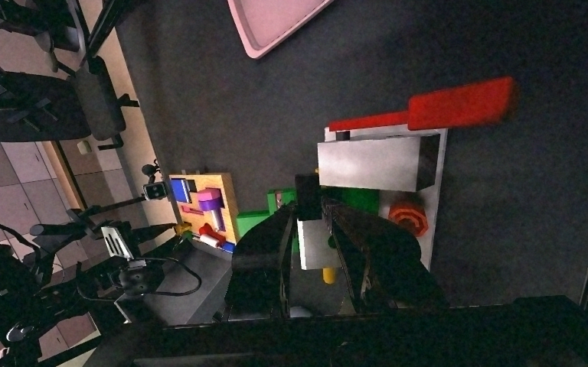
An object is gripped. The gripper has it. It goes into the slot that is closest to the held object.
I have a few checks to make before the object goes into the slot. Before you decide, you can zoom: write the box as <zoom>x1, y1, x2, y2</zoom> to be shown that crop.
<zoom>130, 160, 230, 260</zoom>
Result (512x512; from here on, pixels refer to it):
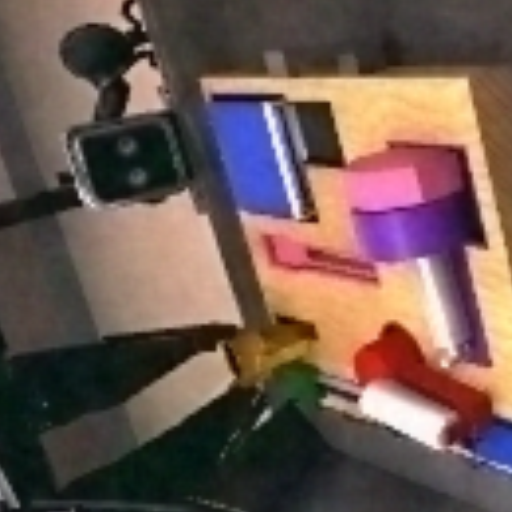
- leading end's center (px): (295, 336)
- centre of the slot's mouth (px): (296, 327)
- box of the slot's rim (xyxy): [274, 313, 318, 341]
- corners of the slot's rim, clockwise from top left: (274, 313), (314, 324), (318, 341), (279, 330)
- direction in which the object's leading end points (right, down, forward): [0.63, -0.27, 0.73]
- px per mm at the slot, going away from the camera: 0.9
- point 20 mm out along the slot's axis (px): (255, 345)
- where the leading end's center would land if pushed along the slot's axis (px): (303, 332)
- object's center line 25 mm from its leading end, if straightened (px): (242, 360)
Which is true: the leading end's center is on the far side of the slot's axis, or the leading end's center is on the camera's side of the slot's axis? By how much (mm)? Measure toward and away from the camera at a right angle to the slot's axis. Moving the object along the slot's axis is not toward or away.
Unclear from this view: probably between 15.0 mm to the camera's side and 5.0 mm to the far side. I'd look again from closer, or from another side.
